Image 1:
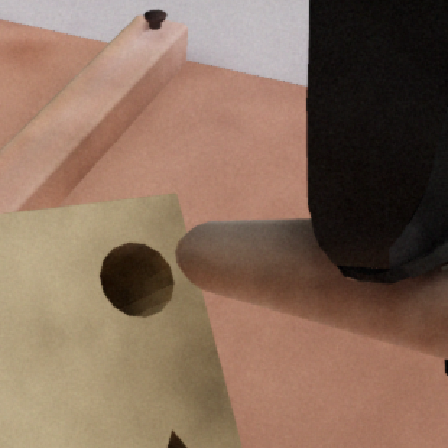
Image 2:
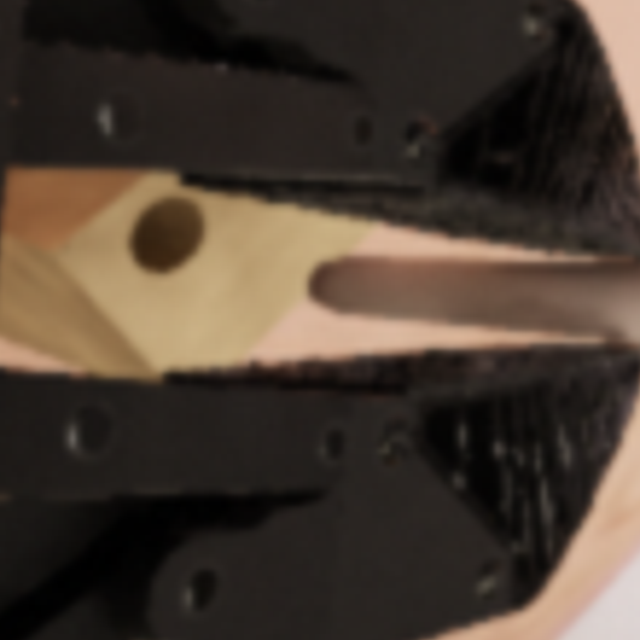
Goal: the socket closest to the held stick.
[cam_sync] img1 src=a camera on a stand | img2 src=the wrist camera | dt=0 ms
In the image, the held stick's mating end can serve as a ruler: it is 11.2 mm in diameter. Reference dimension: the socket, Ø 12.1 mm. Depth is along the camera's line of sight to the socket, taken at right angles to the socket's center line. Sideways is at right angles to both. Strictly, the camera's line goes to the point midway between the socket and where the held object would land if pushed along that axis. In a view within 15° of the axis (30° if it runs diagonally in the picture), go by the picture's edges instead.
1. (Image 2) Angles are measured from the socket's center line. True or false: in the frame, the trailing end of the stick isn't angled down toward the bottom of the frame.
True

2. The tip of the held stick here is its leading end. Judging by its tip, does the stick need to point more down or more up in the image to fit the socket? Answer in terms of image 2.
up

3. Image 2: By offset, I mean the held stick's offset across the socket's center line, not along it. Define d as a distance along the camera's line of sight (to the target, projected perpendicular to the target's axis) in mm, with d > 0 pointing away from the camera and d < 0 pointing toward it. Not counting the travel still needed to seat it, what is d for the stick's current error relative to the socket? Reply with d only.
2.4

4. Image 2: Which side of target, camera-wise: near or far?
Far.

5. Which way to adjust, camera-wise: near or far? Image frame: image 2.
Near.

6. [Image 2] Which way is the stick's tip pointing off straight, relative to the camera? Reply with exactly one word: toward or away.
toward

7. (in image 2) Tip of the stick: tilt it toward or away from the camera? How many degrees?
Away, 7°
